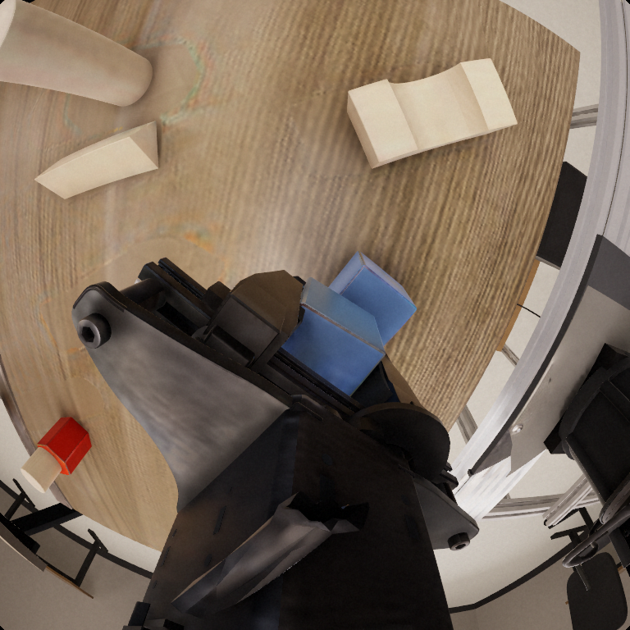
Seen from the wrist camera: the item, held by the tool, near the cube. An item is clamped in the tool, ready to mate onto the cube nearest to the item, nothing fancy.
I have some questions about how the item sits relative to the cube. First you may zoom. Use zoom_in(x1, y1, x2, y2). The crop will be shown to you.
zoom_in(170, 190, 490, 510)
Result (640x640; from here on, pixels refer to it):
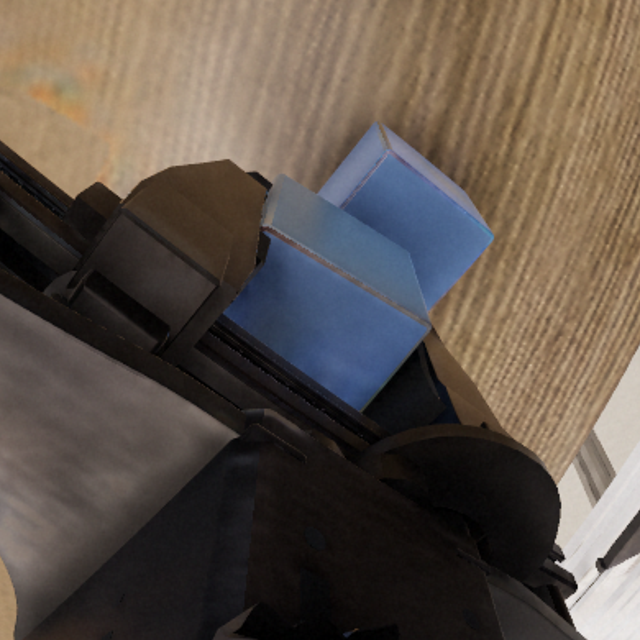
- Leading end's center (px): [302, 272]
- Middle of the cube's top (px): [396, 252]
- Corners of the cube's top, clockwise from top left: [388, 146], [501, 238], [402, 344], [289, 266]
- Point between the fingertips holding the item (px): [303, 292]
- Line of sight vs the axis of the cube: 24.1 degrees
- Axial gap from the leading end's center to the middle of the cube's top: 5 mm
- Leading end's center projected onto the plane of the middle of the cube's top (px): [303, 261]

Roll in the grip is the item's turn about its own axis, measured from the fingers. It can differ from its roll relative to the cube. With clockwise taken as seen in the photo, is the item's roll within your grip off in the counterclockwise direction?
Yes

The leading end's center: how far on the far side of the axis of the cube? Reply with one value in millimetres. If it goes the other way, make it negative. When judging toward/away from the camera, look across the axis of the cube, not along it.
0

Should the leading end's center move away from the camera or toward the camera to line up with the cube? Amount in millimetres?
0 mm

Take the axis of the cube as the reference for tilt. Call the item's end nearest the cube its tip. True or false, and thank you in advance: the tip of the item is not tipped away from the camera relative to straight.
False

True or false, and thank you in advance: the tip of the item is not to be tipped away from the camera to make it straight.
True

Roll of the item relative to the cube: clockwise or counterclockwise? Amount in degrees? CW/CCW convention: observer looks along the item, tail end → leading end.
Counterclockwise, 4.7 degrees

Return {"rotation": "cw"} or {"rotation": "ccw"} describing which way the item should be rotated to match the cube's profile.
{"rotation": "cw"}
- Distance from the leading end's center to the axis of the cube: 18 mm
